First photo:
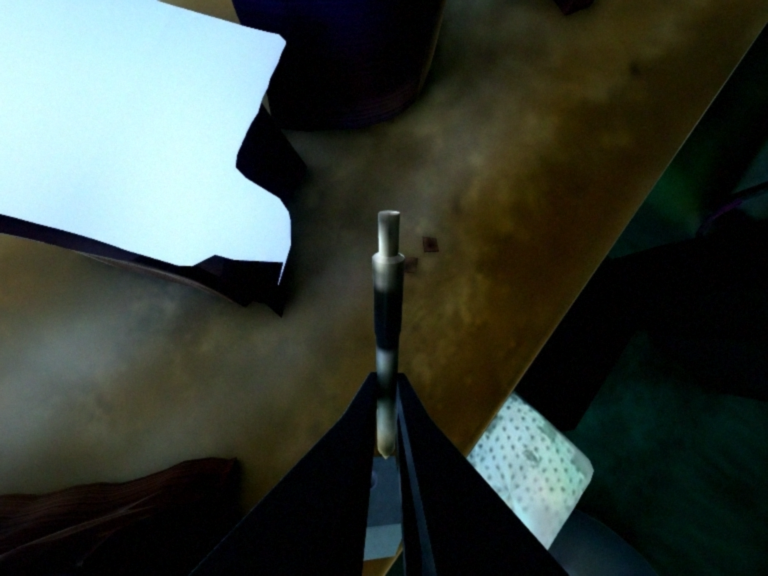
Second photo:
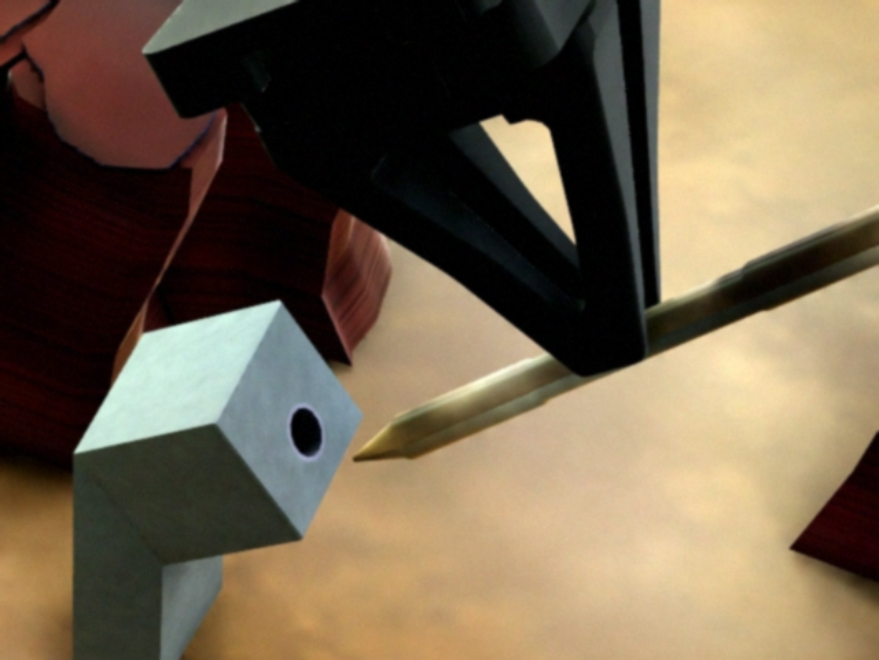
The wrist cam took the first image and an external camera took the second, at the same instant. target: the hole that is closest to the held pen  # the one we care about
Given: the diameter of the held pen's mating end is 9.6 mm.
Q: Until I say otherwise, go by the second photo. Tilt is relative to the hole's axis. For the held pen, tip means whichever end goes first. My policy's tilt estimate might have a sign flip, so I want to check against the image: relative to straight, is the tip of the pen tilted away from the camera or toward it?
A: The tip is tilted toward the camera.
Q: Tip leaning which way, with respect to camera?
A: Toward the camera.
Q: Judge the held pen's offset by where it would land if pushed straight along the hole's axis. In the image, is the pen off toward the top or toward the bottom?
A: Bottom
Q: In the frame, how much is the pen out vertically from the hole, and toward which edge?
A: 7 mm, toward the bottom edge
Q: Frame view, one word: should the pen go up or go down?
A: up
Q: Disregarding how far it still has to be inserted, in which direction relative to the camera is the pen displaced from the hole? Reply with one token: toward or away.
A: toward
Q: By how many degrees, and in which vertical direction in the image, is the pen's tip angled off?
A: 10° down
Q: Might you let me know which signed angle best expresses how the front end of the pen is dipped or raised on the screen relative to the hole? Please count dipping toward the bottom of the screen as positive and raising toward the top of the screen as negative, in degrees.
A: +10°
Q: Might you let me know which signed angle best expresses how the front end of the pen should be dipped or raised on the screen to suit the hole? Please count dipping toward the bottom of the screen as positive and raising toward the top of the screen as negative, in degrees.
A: -10°
